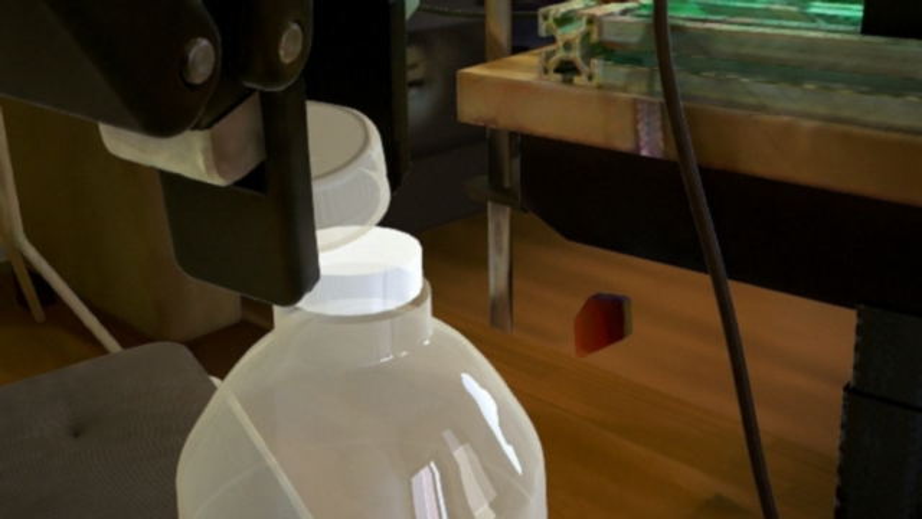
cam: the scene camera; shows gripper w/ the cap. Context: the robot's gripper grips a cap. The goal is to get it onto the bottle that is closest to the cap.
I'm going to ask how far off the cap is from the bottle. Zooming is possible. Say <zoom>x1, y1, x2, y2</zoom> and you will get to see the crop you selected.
<zoom>170, 90, 520, 440</zoom>
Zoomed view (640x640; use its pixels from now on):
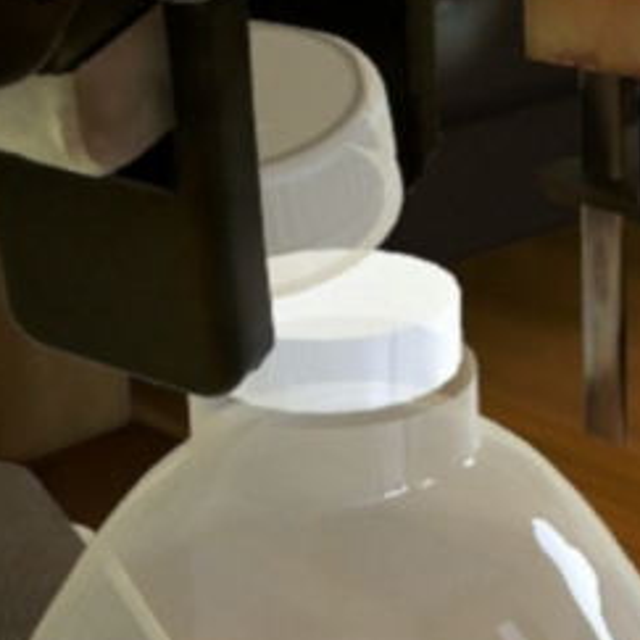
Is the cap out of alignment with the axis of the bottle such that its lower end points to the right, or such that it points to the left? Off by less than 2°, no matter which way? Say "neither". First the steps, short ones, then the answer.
Lower end at (241, 209)
10 mm back along its center line: (224, 109)
If it were straight, that would be at (234, 96)
The difference has a component of 10.5 px to the left
At about 12.11 px/mm, that's 10.5 / 12.11 = 0.9 mm
Its tail end leans asin(0.9 / 10) = 5° that way, so its lower end points to the right
=> right
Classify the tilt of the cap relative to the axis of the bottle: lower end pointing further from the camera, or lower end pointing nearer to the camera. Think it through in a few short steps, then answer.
If it were straight, the cap would be seen about 72° from end-on
It's seen about 56° from end-on
Its tail end leans 72 - 56 = 16° nearer to the camera, so its lower end points further from the camera
=> further
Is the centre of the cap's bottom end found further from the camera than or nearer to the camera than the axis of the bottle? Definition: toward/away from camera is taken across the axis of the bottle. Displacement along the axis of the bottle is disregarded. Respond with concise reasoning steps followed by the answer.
Lower end at (241, 209), bottle at (331, 290)
Gap along the axis ≈ 6.2 mm
Pushed straight on, it lands at (245, 277)
Its miss has a component of 18.0 px further from the camera
Scale that way ≈ 4.03 px/mm
Offset = 18.0 / 4.03 = 4.5 mm
=> further
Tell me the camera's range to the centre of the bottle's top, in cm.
17.0 cm
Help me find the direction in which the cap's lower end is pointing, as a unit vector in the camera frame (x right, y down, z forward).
[0.05, 0.79, 0.61]
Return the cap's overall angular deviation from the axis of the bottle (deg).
17°
